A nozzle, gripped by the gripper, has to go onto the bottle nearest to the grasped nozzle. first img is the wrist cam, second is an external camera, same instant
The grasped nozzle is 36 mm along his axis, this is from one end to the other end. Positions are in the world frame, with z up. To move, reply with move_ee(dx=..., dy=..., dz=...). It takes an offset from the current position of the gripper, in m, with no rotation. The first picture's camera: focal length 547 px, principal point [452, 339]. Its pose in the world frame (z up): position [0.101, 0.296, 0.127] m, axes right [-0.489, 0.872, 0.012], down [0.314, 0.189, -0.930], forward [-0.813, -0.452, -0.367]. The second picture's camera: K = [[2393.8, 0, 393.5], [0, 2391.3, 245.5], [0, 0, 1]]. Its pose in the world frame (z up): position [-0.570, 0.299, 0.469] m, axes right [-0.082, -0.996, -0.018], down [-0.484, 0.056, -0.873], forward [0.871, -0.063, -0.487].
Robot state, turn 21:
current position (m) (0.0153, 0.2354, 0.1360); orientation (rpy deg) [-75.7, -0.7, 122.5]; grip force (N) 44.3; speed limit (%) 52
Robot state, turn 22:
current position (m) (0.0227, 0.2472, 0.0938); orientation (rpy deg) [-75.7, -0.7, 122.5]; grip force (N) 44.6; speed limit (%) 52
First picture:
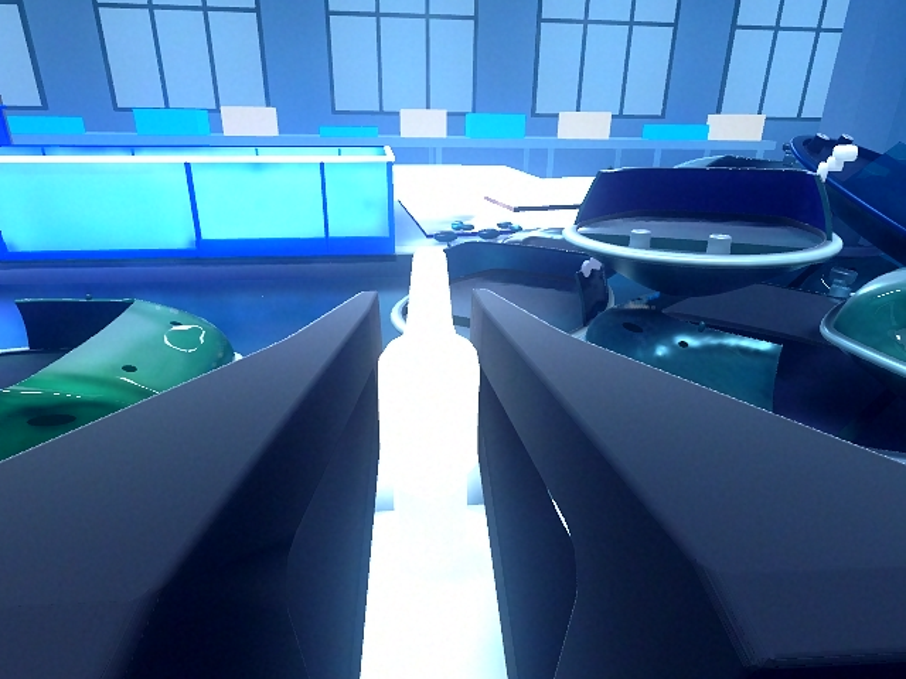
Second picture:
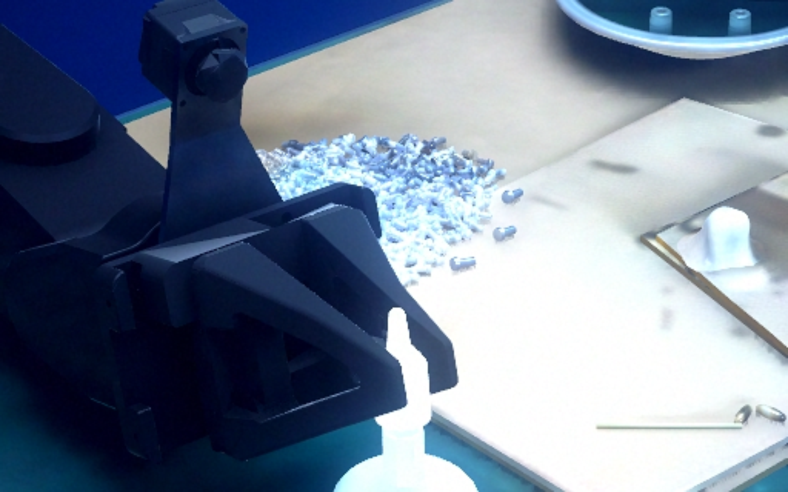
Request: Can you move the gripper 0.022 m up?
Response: move_ee(dx=0.0000, dy=0.0000, dz=0.0220)
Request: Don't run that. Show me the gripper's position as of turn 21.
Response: (0.0153, 0.2354, 0.1360)
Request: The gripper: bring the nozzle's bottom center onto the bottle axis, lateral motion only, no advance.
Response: move_ee(dx=0.0000, dy=0.0000, dz=0.0000)
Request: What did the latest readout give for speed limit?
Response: 52%
